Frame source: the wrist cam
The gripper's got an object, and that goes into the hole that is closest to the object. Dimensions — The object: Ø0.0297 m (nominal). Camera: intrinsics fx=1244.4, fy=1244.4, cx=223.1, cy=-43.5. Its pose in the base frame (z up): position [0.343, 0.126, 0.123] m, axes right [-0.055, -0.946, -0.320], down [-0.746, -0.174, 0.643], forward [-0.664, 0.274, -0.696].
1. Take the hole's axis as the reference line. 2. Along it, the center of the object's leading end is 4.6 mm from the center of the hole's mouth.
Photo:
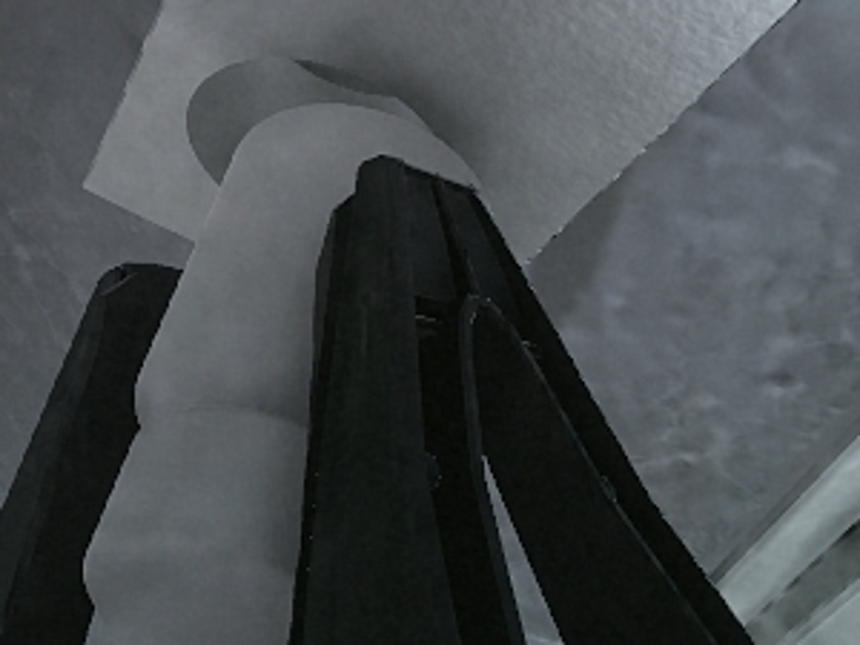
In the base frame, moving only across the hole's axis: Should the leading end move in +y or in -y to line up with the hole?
+y
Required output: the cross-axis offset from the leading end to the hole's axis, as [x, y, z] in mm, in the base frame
[-1.2, 6.8, 0.0]
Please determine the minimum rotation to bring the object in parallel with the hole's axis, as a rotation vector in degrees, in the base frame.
[-1, -6, 0]
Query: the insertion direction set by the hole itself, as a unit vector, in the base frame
[0.00, 0.00, -1.00]
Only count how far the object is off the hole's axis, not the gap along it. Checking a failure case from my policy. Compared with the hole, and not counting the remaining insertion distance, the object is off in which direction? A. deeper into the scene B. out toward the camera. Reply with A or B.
B
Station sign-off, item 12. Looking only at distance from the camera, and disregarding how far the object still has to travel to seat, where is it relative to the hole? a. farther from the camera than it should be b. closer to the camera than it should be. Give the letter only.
b
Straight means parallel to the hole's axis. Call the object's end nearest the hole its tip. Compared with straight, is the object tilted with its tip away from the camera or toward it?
It's tilted with its tip away from the camera.
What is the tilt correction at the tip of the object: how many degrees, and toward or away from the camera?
6° toward the camera
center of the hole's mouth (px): (314, 156)
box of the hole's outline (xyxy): [186, 58, 449, 242]
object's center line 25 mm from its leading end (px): (306, 373)
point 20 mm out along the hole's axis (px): (263, 297)
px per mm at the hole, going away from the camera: 5.2
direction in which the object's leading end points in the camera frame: [0.30, -0.56, 0.77]
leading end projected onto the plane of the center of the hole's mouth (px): (370, 162)
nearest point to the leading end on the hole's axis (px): (303, 186)
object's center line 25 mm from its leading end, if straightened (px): (300, 388)
